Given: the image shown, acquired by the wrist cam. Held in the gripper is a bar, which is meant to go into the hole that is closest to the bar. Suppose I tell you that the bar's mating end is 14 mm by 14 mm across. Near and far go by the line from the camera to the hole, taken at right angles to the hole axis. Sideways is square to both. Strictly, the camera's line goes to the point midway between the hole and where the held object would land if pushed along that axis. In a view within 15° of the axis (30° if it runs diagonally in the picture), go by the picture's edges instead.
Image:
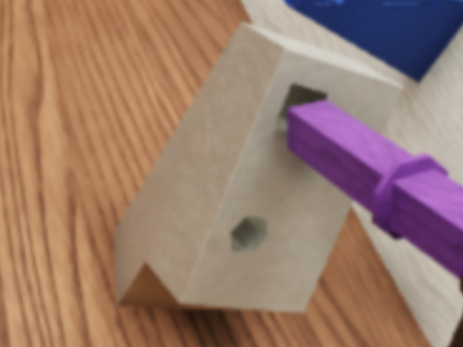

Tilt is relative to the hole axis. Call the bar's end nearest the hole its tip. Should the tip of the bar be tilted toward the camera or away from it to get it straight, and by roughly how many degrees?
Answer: Toward the camera, 4°
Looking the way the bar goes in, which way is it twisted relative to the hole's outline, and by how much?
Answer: Counterclockwise, 26°
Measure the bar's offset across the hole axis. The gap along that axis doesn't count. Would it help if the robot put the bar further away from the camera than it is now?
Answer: No
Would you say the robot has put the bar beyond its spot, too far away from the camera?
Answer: Yes
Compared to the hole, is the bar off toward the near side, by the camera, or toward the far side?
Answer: Toward the far side, 2.3 mm.
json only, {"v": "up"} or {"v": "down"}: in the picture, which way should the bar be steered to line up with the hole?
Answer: {"v": "up"}
